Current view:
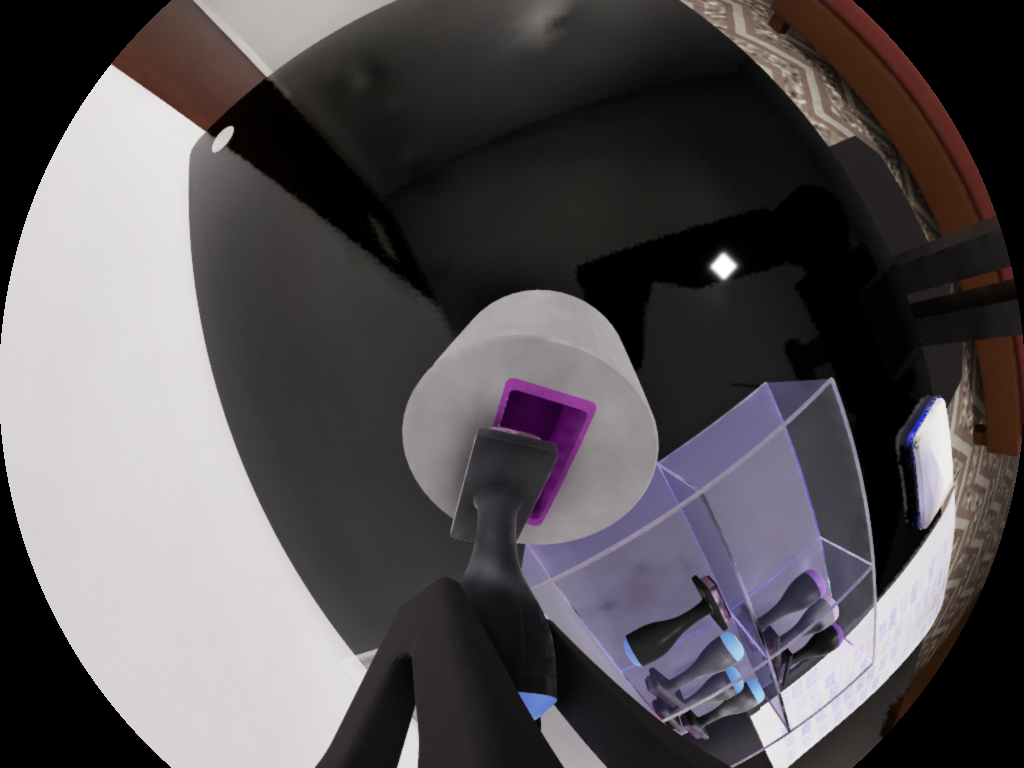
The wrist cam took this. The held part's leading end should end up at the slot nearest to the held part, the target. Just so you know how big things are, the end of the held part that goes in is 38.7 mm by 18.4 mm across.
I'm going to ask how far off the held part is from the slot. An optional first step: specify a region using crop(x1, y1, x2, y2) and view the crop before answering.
crop(350, 330, 700, 680)
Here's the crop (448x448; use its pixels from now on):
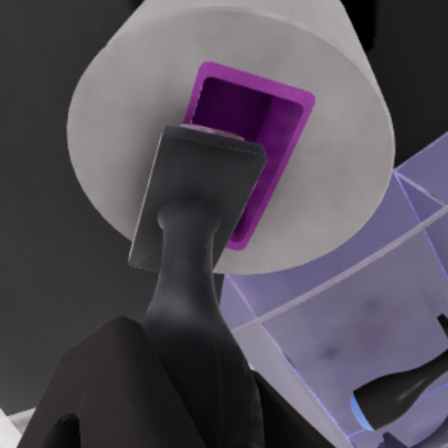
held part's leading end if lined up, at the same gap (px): (224, 178)
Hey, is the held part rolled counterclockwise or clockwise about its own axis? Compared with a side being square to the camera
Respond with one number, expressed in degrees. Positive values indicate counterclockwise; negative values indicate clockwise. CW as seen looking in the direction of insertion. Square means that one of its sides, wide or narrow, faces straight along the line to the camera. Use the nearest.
-12
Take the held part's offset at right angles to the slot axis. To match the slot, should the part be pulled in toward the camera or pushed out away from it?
Pulled in
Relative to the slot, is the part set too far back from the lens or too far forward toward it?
Too far back from the lens, 5 mm.
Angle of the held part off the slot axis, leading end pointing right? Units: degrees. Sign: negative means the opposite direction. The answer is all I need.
-8
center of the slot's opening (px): (225, 170)
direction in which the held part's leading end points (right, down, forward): [0.01, -0.49, 0.87]
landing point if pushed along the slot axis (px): (193, 181)
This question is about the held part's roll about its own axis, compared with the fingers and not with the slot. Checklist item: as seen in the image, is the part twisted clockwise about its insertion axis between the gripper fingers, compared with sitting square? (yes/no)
No
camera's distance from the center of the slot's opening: 9.3 cm
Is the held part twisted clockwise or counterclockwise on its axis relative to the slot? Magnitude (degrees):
0 degrees
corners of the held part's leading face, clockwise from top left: (180, 118), (245, 133), (199, 243), (146, 233)
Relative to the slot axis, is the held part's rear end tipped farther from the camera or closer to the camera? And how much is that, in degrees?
2 degrees farther
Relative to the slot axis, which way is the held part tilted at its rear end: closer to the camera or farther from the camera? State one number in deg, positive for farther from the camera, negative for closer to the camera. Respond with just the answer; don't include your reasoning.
2
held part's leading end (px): (191, 189)
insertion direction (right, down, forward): [0.14, -0.43, 0.89]
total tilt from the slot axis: 8 degrees
